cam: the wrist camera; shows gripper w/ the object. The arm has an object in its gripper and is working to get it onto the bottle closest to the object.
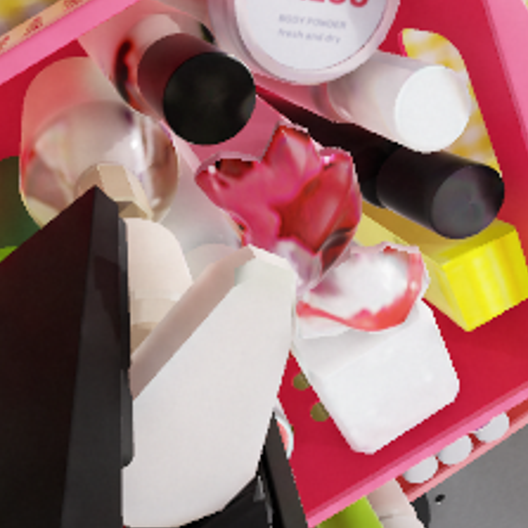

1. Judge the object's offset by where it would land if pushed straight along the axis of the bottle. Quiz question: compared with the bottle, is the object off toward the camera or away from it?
Toward it
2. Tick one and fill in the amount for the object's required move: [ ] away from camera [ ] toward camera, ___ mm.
Away from camera, 10.0 mm
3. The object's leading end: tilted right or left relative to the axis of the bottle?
right
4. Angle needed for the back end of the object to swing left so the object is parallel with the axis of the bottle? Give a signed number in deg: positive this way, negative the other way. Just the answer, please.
-4
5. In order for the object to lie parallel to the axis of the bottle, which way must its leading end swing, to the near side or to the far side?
far side
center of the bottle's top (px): (119,226)
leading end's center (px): (128,264)
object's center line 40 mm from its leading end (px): (157,433)
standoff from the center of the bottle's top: 33.1 mm
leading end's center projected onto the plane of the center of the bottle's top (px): (108,195)
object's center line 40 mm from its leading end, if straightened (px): (173,417)
